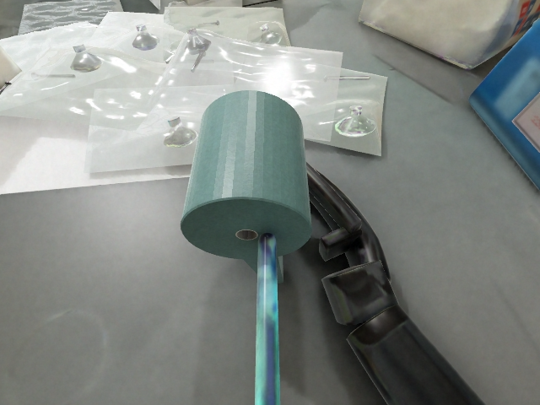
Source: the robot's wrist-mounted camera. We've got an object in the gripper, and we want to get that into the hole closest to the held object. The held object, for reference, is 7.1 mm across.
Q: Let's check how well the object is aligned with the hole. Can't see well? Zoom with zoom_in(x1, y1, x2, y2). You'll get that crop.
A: zoom_in(220, 220, 330, 330)
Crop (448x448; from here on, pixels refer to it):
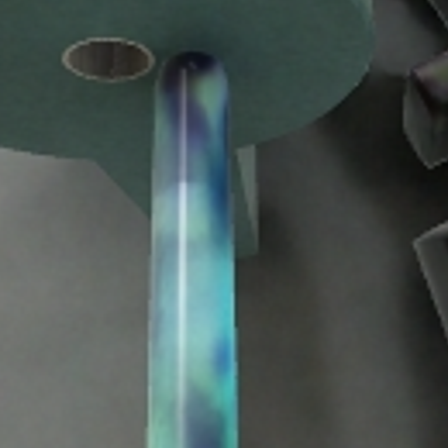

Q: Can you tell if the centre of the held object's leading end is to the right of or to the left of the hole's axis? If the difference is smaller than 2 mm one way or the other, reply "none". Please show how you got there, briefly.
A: Leading end at (191, 65), hole at (108, 60)
Gap along the axis ≈ 0.6 mm
Pushed straight in, it lands at (191, 60)
Its miss has a component of 82.6 px to the right
Scale that way ≈ 10.13 px/mm
Offset = 82.6 / 10.13 = 8.2 mm
Answer: right

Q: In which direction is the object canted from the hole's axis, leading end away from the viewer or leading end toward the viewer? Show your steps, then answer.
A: If it were straight, the object would be seen about 63° from end-on
It's seen about 58° from end-on
Its tail end leans 63 - 58 = 5° toward the viewer, so its leading end points away from the viewer
Answer: away

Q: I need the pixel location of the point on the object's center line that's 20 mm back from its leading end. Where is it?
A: (192, 259)

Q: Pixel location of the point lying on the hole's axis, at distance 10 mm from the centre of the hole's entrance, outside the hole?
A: (104, 155)

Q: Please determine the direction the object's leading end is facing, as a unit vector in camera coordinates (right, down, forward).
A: [-0.01, -0.78, 0.63]

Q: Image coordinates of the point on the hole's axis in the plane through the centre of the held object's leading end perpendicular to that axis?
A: (108, 65)
